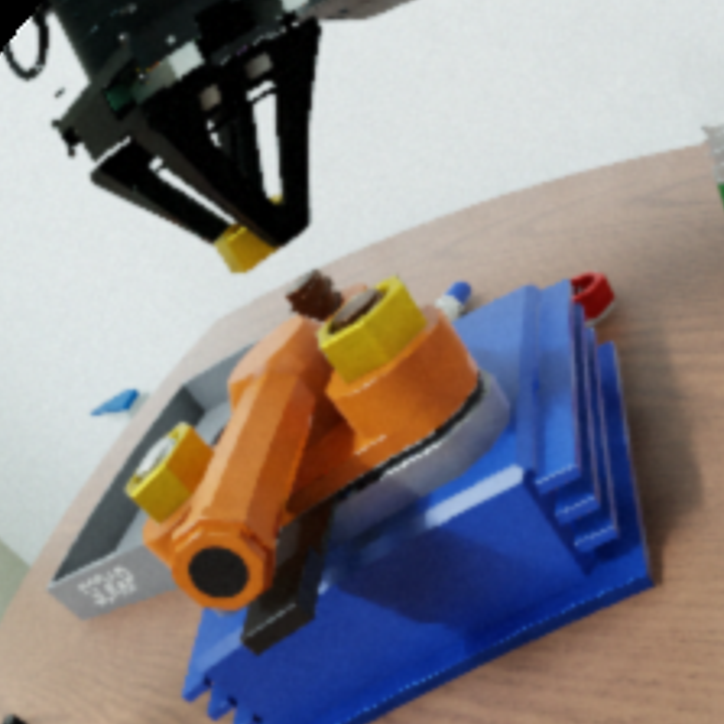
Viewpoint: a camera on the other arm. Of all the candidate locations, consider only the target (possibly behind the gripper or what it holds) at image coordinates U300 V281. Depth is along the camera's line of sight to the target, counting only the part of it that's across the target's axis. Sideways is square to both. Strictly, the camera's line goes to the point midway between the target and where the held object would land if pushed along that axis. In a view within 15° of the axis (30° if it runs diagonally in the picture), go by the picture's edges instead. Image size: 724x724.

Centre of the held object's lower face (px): (269, 248)
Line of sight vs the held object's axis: 79°
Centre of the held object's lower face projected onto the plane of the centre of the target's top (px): (294, 286)
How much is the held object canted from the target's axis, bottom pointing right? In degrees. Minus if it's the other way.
-1
